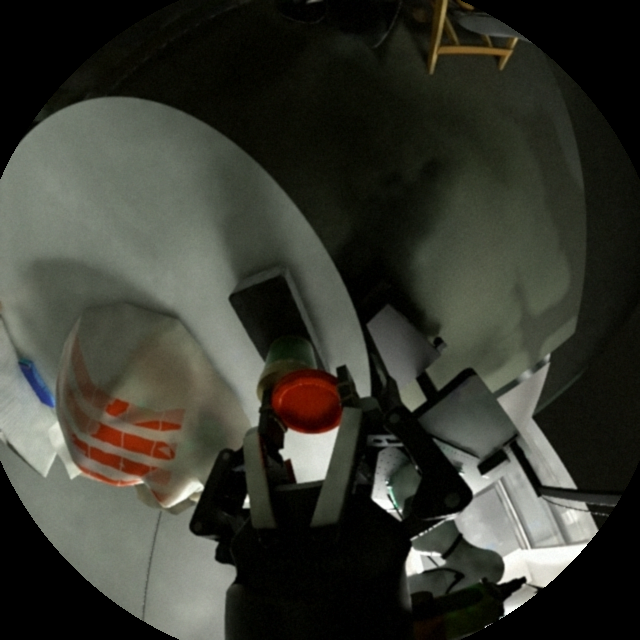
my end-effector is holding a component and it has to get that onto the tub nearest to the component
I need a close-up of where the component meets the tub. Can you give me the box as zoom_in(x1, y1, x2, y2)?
zoom_in(210, 300, 380, 470)
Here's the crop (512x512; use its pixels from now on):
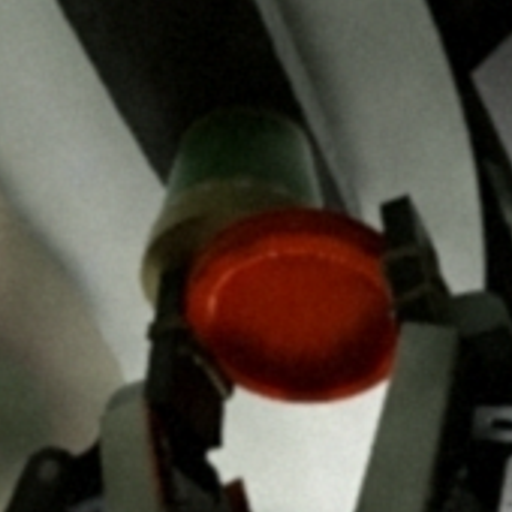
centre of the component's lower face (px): (303, 306)
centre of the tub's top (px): (239, 285)
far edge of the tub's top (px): (243, 347)
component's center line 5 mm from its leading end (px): (301, 320)
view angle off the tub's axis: 47°
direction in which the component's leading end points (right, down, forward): [0.03, -0.34, 0.94]
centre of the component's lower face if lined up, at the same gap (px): (238, 317)
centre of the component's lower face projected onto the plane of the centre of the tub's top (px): (301, 274)
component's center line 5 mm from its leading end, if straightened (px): (304, 323)
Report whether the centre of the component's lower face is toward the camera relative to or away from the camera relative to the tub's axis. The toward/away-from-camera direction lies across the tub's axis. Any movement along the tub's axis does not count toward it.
toward
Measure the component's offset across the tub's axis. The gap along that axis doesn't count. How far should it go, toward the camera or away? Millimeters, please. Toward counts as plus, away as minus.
-4 mm
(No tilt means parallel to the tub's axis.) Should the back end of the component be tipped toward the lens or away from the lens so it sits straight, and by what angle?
Away from the lens, 9°
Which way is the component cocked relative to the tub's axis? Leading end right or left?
right
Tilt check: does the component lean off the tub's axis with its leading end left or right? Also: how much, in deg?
right, 6°
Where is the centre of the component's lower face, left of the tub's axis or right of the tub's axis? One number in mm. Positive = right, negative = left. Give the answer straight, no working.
14
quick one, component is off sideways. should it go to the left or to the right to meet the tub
to the left
